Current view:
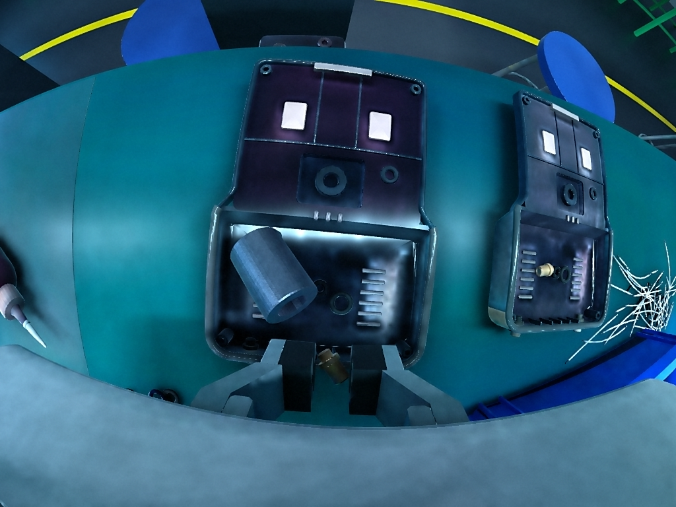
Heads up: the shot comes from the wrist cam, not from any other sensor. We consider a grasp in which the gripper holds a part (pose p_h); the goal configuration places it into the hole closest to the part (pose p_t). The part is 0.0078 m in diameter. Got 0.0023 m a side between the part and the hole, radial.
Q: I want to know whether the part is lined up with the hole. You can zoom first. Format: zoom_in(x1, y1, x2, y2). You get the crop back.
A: zoom_in(240, 270, 380, 410)
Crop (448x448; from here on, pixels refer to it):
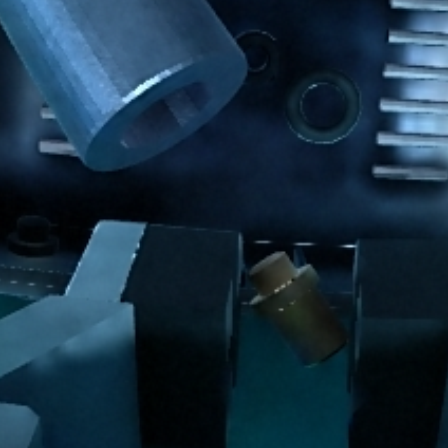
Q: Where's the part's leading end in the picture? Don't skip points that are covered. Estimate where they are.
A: (263, 261)
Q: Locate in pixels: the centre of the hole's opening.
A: (168, 115)
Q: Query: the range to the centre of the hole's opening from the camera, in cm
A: 10.9 cm
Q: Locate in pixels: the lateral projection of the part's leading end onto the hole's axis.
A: (267, 261)
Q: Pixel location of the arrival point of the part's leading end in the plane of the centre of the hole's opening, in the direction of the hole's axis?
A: (162, 113)
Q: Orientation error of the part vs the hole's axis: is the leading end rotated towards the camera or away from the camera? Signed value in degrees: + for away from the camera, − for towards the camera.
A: -14
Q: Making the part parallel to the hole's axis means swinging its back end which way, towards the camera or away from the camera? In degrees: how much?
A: 14° towards
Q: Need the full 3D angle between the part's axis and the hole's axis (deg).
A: 14
